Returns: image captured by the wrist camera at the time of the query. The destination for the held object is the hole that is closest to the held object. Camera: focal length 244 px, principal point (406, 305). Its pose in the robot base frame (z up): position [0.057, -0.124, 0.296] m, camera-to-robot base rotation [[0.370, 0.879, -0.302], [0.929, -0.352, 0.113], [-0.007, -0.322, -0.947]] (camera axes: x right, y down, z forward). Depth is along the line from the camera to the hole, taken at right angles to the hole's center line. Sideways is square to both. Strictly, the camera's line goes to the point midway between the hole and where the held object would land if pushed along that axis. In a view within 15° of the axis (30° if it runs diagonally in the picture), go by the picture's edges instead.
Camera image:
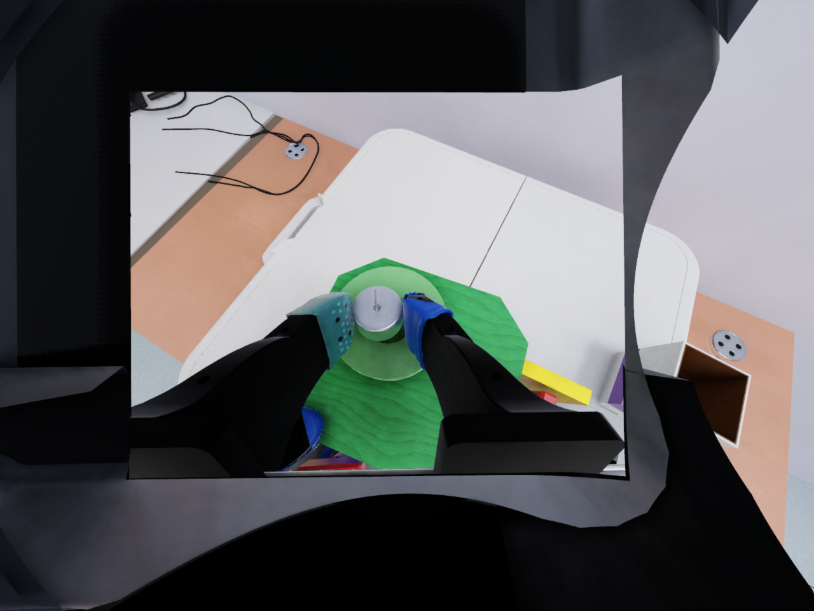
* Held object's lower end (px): (379, 319)
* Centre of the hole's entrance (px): (388, 318)
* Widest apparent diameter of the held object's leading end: 46 px
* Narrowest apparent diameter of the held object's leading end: 42 px
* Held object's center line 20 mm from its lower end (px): (375, 302)
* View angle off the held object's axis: 24°
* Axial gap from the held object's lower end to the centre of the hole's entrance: 10.3 mm
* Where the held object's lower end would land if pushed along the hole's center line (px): (381, 324)
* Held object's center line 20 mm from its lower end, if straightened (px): (374, 307)

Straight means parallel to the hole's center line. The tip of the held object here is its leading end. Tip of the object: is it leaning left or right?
Left.

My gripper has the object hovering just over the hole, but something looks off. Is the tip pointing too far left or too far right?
Too far left.

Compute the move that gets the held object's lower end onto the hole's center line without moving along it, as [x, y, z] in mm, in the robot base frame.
[-1.9, 4.7, 0.0]

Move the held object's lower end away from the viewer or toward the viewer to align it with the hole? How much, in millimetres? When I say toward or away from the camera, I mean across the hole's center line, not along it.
Away, 2.0 mm

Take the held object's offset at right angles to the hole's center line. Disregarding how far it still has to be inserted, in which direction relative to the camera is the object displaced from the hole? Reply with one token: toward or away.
toward

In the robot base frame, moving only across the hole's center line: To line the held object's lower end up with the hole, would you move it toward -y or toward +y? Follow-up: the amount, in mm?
+y, 4.7 mm

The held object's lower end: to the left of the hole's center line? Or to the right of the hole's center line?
Left

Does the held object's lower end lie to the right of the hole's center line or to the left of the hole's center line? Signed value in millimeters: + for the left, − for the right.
4.6

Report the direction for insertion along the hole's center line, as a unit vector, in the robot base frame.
[0.00, 0.00, -1.00]

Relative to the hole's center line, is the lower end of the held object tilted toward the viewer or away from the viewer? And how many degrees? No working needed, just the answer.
Toward, 7°

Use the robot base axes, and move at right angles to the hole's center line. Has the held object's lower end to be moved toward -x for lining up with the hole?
Yes
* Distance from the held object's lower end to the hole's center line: 5.1 mm
